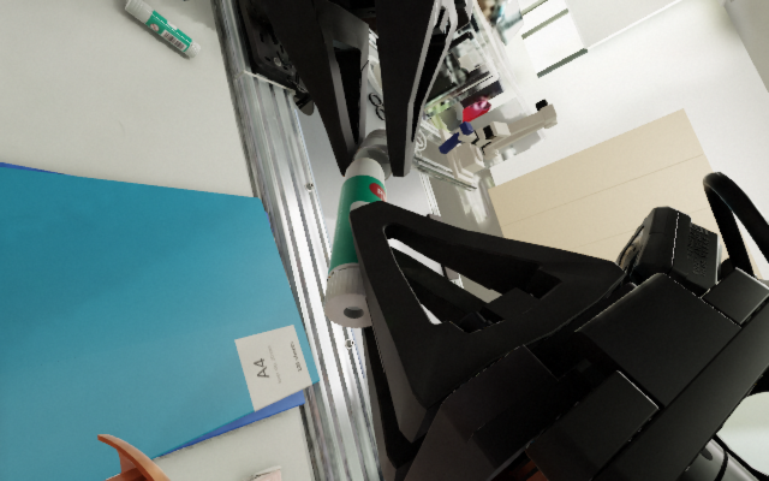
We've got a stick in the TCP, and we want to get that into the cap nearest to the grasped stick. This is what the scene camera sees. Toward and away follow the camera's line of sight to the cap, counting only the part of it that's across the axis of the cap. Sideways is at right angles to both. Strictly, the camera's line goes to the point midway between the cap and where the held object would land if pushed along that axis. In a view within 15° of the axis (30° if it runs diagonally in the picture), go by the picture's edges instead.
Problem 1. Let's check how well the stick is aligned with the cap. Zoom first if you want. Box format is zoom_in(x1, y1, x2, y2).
zoom_in(310, 100, 440, 230)
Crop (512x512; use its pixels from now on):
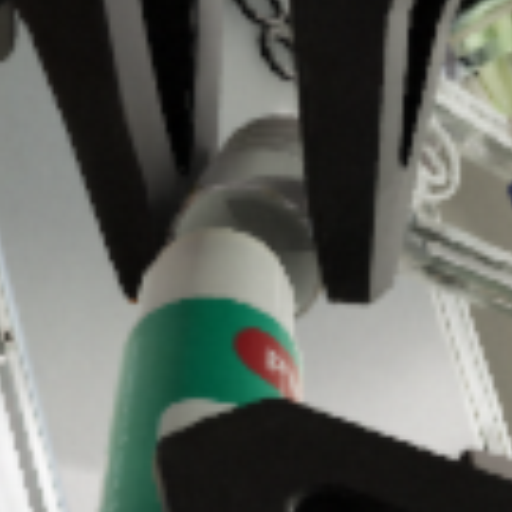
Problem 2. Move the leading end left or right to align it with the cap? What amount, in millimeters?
1.2 mm right
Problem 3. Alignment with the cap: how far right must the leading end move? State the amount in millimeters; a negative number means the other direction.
1.2
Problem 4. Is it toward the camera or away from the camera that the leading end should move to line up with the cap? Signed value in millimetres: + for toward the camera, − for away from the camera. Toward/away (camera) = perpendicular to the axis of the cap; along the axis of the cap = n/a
-1.3
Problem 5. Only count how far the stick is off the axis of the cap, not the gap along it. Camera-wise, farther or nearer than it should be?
Nearer
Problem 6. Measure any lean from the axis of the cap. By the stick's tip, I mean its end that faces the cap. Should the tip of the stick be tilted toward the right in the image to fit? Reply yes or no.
yes
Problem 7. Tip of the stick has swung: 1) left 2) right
1
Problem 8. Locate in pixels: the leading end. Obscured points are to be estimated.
(218, 283)
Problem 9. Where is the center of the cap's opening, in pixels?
(246, 257)
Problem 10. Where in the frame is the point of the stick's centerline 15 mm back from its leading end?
(211, 365)
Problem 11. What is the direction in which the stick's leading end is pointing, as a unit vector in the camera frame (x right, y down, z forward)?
[0.01, -0.70, 0.71]
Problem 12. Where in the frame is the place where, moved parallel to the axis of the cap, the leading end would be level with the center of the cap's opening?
(243, 244)
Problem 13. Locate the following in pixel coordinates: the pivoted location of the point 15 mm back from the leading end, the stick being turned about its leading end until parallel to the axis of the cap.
(177, 351)
